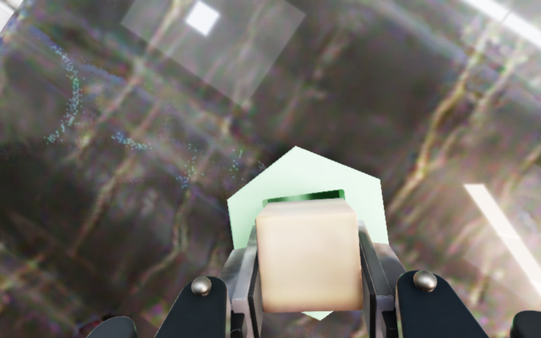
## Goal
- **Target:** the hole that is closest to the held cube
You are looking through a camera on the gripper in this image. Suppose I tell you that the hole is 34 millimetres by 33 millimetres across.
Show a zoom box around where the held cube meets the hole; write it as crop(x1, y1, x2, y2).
crop(180, 120, 370, 310)
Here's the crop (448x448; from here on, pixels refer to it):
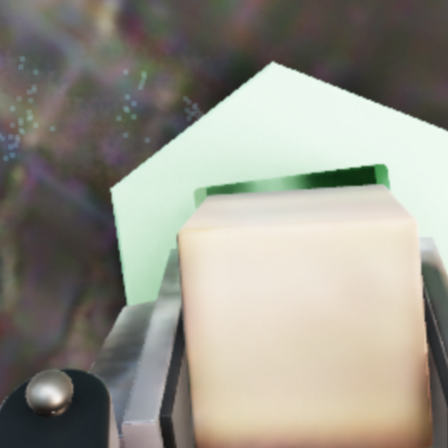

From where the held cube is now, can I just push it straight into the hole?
No. Roll the held cube 4° anticlockwise, as seen from its rear end. Then slide it straight in.

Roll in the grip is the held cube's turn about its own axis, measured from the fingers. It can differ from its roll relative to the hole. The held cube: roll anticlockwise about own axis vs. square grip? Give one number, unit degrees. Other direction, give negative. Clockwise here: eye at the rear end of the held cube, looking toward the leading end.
0
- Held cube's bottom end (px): (301, 274)
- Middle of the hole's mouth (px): (301, 269)
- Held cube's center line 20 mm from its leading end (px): (302, 308)
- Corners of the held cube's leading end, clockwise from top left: (205, 194), (385, 183), (398, 356), (219, 363)
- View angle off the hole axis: 13°

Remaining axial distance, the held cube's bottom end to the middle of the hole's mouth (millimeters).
Hard to tell from nearly end-on: probably 0 to 13 mm. A side view would settle it.
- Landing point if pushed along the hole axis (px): (300, 271)
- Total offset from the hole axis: 0.4 mm
